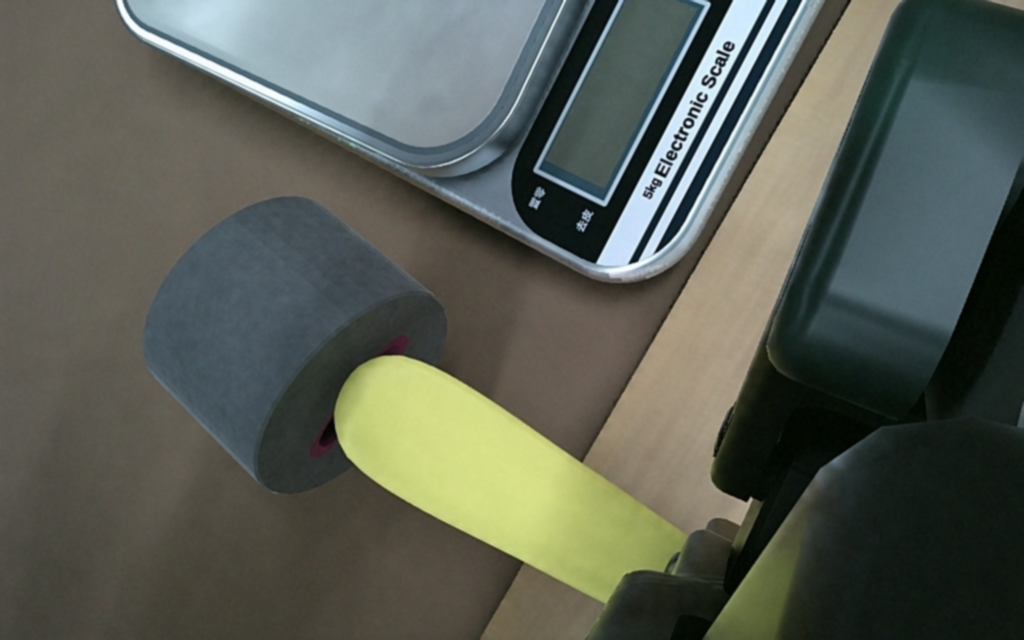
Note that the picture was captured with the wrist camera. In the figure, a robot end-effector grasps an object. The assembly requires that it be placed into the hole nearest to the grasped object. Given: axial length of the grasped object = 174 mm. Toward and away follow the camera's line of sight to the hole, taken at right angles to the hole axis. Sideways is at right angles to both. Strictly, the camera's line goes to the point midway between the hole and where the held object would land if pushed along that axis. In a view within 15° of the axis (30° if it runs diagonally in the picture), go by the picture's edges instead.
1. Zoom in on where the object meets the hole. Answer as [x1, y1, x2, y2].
[160, 120, 680, 640]
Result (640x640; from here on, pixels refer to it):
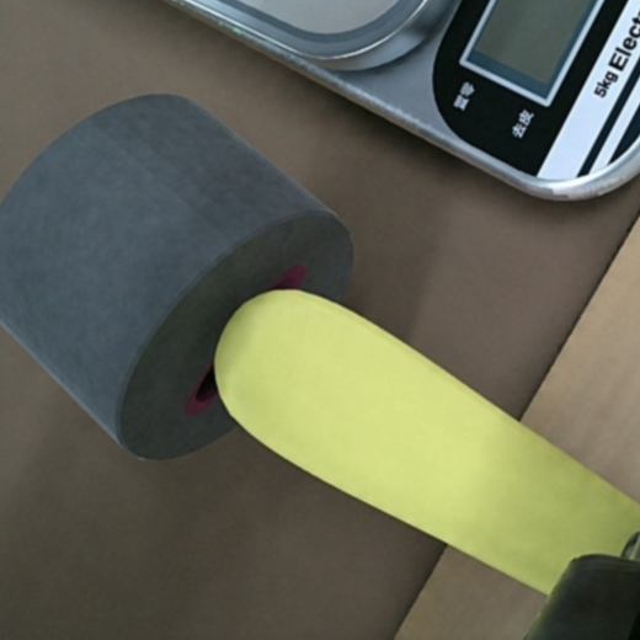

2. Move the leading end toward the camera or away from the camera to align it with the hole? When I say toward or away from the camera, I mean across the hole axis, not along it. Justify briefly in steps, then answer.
Leading end at (226, 328), hole at (245, 340)
Gap along the axis ≈ 3.1 mm
Pushed straight in, it lands at (213, 316)
Its miss has a component of 39.9 px toward the camera
Scale that way ≈ 2.81 px/mm
Offset = 39.9 / 2.81 = 14.2 mm
Final answer: away

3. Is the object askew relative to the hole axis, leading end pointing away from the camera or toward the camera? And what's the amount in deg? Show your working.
If it were straight, the object would be seen about 63° from end-on
It's seen about 59° from end-on
Its rear end leans 63 - 59 = 4° toward the camera, so its leading end points away from the camera
Final answer: away, 4°

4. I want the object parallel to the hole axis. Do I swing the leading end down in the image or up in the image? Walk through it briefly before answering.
Leading end at (226, 328)
50 mm back along its center line: (499, 495)
If it were straight, that would be at (469, 549)
The difference has a component of 59.4 px up in the image
At about 7.47 px/mm, that's 59.4 / 7.47 = 8.0 mm
Its rear end leans asin(8.0 / 50) = 9° that way, so its leading end points down in the image
Final answer: up
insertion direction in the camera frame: [-0.73, -0.57, 0.37]
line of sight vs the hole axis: 64°
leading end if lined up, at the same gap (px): (258, 351)
